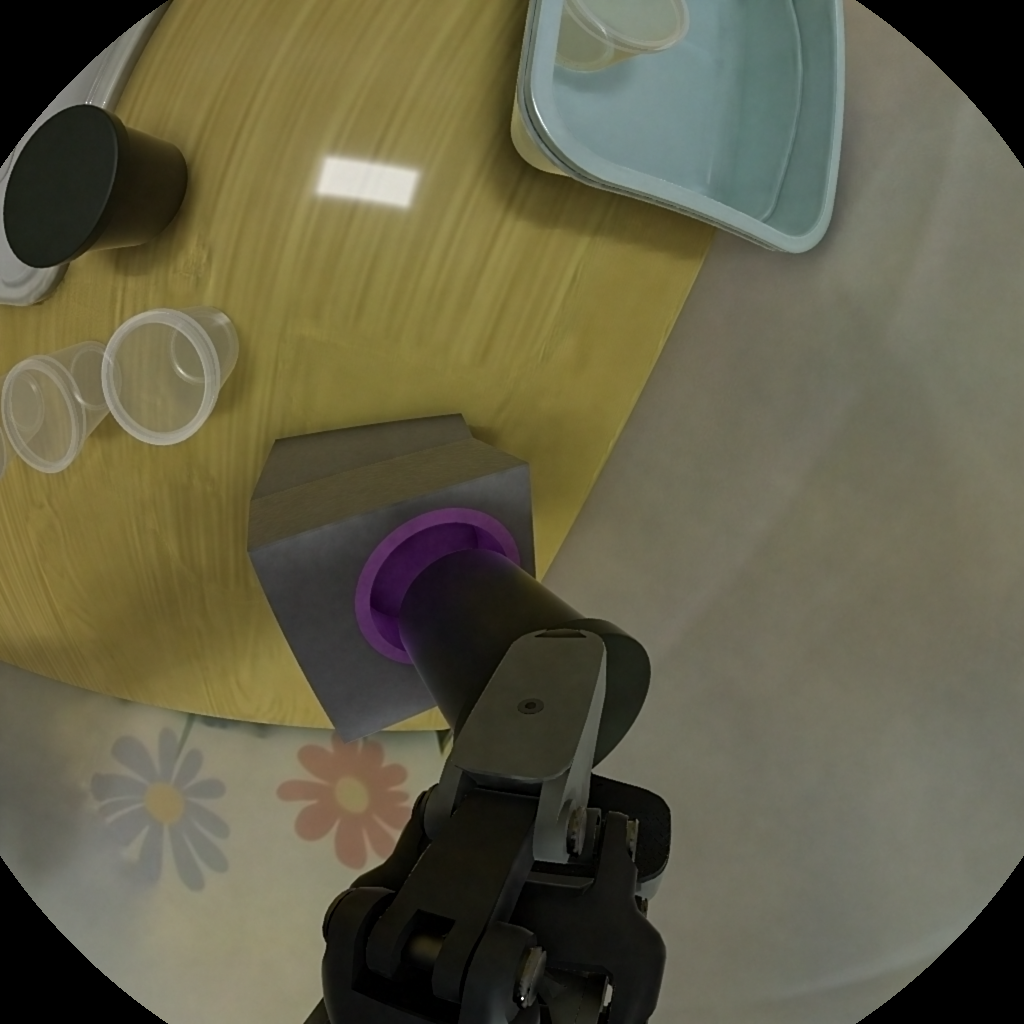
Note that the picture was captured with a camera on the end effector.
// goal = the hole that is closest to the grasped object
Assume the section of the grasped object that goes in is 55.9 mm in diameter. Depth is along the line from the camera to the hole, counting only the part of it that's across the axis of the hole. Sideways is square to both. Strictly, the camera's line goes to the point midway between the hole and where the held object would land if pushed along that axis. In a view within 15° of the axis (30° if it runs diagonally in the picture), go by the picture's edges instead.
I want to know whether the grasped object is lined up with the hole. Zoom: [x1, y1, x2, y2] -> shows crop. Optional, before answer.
[310, 440, 600, 730]
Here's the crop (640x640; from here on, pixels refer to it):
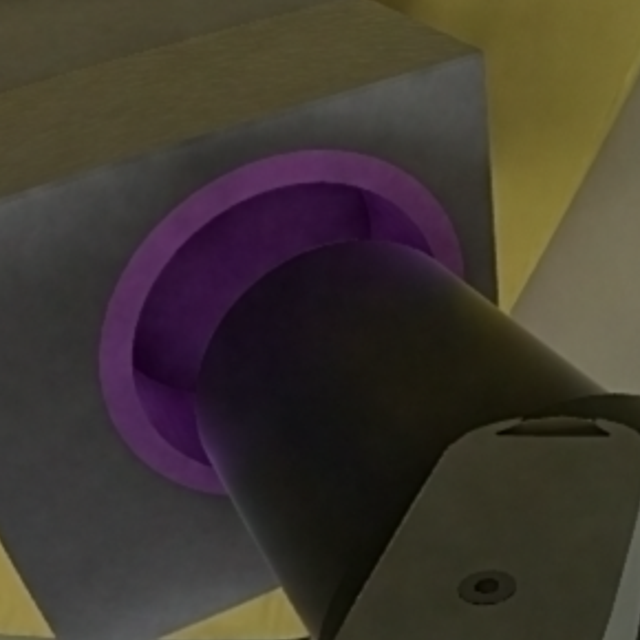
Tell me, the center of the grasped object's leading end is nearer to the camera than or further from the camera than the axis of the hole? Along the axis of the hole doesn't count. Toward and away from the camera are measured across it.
Further
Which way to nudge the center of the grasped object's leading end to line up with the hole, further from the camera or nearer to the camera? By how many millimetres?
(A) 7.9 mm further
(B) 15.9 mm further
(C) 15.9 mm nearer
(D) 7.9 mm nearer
D
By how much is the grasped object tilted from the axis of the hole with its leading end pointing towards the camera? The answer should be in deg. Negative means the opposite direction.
-5.2
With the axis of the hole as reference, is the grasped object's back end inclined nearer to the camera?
Yes
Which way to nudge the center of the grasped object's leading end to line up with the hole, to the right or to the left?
Left
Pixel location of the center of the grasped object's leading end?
(337, 376)
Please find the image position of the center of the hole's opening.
(294, 338)
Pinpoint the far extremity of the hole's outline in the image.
(369, 427)
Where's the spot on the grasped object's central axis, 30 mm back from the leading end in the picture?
(413, 463)
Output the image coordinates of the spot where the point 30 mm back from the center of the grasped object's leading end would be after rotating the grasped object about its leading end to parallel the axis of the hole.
(420, 472)
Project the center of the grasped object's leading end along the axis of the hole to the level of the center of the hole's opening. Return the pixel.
(322, 357)
